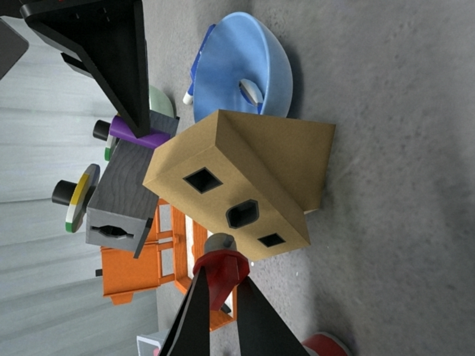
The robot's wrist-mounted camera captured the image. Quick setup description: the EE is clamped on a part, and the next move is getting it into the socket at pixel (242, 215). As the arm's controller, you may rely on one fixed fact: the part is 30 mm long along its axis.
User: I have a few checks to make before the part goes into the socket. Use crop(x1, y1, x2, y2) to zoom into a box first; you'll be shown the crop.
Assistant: crop(130, 110, 340, 320)
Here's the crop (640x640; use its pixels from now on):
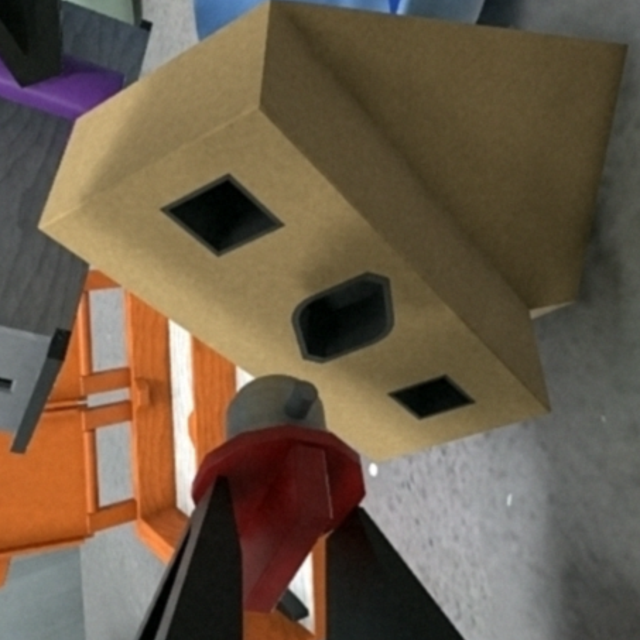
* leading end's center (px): (274, 402)
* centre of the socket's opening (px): (343, 321)
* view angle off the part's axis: 48°
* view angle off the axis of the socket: 55°
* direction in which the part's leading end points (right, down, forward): [-0.11, -0.55, 0.83]
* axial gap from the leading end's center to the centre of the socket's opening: 22.5 mm
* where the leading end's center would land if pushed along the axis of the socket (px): (280, 297)

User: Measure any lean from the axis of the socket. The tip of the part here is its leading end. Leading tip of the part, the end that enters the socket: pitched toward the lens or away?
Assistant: Away

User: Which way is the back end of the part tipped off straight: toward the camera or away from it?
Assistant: The back end is tipped toward the camera.

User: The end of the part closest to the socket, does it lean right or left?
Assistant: It leans left.

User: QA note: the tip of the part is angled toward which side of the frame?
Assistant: Left

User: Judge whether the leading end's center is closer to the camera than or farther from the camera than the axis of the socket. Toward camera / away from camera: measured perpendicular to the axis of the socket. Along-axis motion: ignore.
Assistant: closer

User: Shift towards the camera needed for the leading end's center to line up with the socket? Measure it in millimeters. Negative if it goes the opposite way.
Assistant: -7.7
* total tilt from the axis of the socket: 15°
